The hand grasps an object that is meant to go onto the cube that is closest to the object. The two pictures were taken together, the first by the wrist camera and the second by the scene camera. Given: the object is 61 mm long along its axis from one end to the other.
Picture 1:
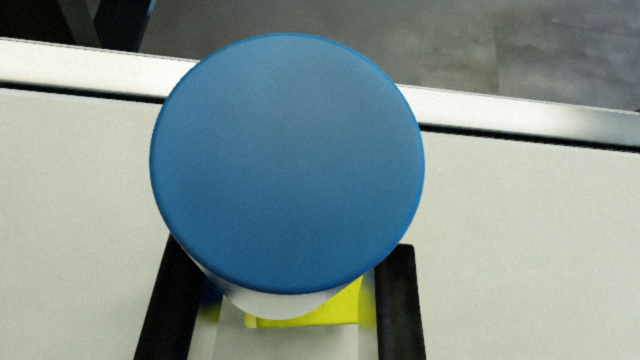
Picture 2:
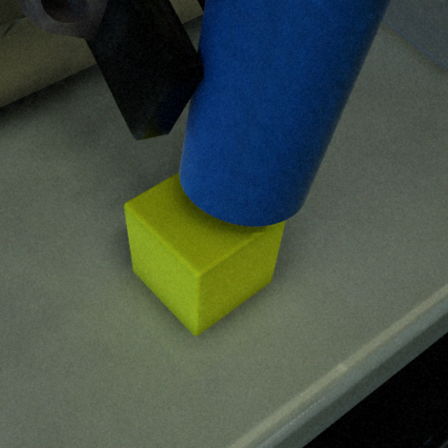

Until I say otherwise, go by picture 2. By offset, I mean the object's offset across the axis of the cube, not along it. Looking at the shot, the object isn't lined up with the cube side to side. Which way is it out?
Right
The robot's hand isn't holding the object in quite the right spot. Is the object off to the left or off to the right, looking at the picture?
It's off to the right.
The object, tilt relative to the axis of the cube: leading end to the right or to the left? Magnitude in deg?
6° left
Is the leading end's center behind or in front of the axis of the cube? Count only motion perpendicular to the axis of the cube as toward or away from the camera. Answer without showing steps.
Behind
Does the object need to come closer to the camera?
Yes.
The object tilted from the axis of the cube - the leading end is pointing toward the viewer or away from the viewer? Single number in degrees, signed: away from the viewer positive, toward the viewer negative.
-4
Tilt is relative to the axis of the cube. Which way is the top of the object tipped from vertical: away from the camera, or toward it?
away
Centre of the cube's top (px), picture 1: (316, 262)
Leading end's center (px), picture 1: (279, 248)
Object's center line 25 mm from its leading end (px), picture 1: (283, 224)
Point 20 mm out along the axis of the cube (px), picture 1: (339, 250)
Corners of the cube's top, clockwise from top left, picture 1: (254, 201), (371, 202), (379, 323), (255, 329)
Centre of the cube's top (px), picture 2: (204, 207)
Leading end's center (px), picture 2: (243, 180)
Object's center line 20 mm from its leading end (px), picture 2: (263, 104)
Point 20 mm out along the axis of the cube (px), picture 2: (207, 140)
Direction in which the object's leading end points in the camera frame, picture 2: [-0.09, 0.62, 0.78]
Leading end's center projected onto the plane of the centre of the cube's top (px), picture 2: (241, 195)
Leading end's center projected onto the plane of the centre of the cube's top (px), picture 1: (276, 251)
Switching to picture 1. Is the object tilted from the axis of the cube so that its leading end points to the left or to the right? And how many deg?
7° right
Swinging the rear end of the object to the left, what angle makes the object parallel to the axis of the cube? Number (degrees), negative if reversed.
-7
